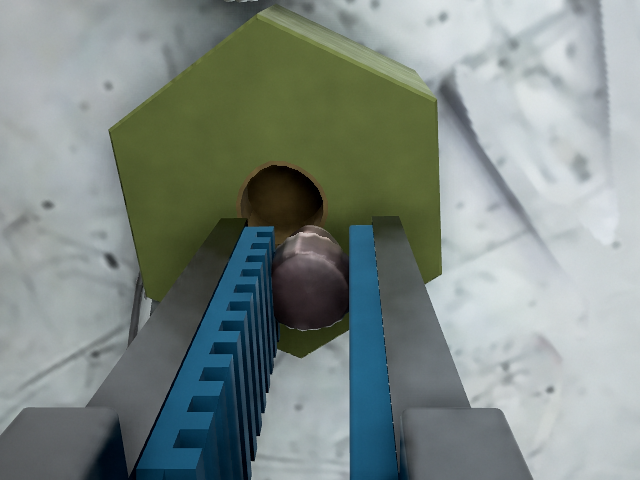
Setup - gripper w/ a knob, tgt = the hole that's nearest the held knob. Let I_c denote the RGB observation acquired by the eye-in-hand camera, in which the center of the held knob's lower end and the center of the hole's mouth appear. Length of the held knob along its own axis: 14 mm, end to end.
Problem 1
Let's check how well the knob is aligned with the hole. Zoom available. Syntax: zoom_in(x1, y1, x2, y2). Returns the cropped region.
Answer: zoom_in(130, 100, 400, 370)
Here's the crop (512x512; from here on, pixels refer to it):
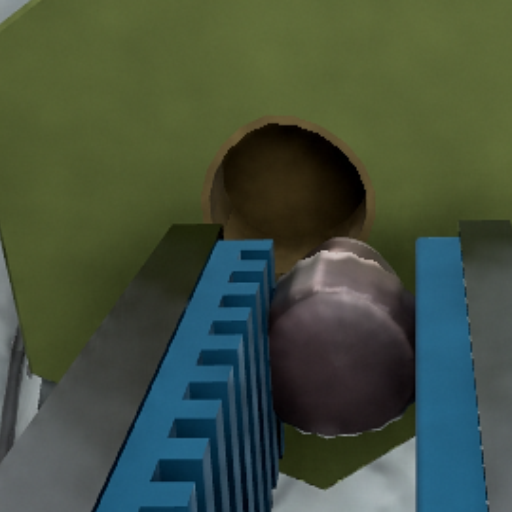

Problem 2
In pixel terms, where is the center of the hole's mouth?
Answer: [286, 201]

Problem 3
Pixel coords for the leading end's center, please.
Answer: [346, 280]

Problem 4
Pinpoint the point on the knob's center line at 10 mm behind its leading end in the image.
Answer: [339, 338]

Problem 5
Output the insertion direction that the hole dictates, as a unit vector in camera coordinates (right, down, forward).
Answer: [0.03, -0.39, 0.92]

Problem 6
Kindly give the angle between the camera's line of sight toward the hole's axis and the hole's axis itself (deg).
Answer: 20.3

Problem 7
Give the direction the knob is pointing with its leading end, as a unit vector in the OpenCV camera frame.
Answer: [0.03, -0.39, 0.92]

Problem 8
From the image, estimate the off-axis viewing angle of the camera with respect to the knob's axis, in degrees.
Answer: 23.6

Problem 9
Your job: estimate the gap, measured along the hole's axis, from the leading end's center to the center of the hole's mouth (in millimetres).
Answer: 7.2

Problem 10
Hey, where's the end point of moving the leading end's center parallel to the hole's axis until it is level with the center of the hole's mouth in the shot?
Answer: [349, 245]

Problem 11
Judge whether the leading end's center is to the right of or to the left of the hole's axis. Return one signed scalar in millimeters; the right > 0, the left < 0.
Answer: +5.6

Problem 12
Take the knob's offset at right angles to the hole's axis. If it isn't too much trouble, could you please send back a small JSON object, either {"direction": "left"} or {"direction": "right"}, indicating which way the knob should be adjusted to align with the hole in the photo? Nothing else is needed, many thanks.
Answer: {"direction": "left"}

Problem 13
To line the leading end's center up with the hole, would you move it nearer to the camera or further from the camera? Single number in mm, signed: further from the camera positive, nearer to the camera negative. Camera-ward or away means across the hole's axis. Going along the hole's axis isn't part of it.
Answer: -3.0

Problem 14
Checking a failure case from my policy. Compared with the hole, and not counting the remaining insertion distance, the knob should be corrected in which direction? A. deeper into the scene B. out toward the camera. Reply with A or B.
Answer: B
